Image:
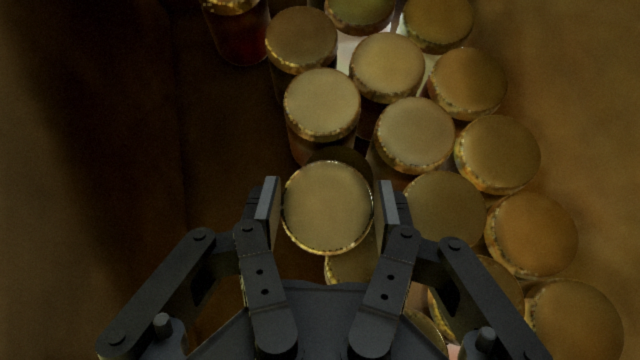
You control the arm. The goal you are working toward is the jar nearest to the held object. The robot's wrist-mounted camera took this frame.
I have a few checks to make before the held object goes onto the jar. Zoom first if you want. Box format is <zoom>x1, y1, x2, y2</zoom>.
<zoom>230, 110, 450, 330</zoom>
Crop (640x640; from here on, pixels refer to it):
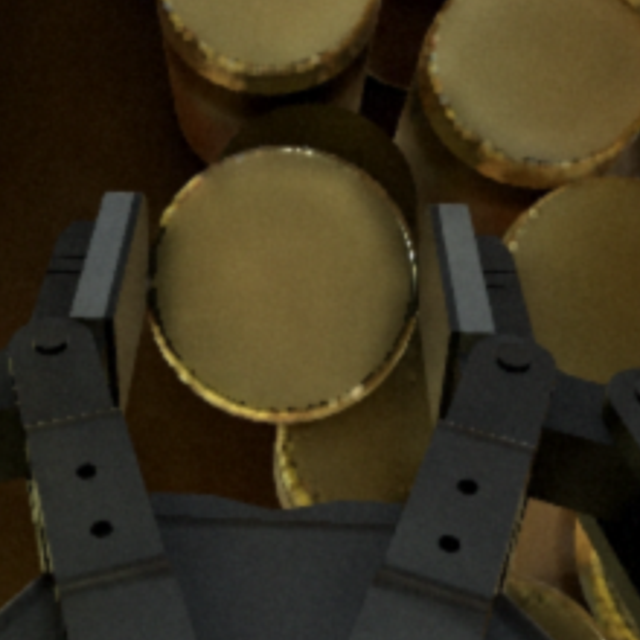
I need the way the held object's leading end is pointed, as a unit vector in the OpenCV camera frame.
[0.01, 0.16, 0.99]
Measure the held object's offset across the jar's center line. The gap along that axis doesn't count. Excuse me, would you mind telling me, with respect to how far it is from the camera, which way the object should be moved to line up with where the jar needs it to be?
Farther from the camera
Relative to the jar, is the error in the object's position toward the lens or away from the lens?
Toward the lens
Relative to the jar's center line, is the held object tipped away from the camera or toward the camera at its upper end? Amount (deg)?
9 degrees toward
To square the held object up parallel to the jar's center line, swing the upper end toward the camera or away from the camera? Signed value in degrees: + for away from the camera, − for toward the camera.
9
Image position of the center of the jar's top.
[312, 199]
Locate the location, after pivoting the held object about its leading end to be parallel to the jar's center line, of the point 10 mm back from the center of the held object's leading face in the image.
[283, 271]
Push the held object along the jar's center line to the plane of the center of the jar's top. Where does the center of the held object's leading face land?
[281, 302]
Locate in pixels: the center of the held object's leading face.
[282, 284]
